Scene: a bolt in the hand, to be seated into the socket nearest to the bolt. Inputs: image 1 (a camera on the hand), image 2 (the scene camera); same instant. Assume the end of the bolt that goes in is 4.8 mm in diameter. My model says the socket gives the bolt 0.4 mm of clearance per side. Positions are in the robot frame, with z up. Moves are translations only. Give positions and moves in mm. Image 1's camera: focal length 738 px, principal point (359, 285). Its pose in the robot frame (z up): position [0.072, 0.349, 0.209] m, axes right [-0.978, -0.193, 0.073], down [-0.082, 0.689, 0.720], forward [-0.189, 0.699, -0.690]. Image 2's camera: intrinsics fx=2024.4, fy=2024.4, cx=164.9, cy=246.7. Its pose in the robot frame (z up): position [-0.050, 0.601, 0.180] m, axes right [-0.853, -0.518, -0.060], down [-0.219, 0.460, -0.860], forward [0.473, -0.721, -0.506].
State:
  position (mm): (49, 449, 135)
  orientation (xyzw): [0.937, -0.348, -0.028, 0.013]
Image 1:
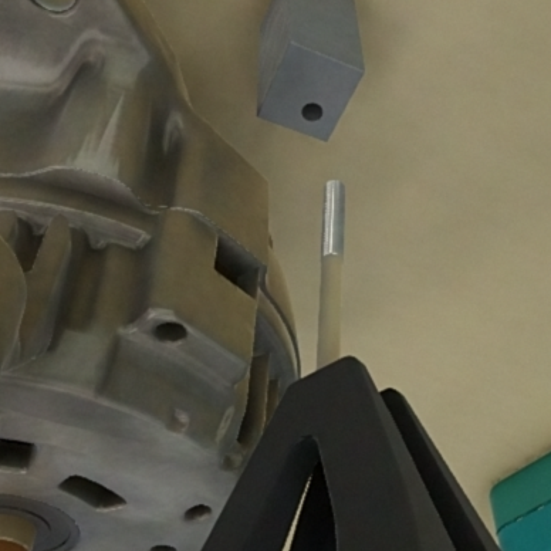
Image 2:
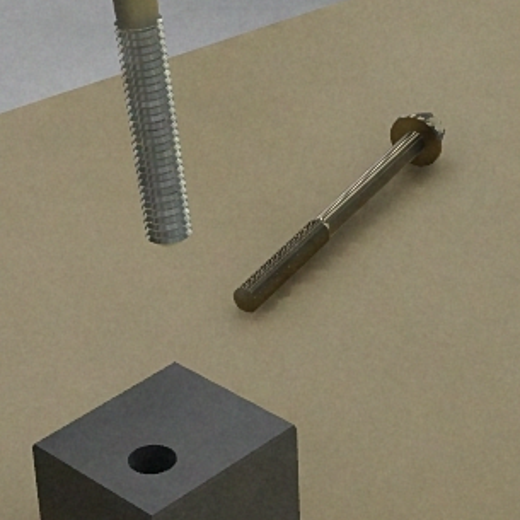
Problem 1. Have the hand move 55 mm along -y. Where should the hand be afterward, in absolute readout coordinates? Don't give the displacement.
(49, 394, 135)
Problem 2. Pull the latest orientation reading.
[0.937, -0.348, -0.028, 0.013]
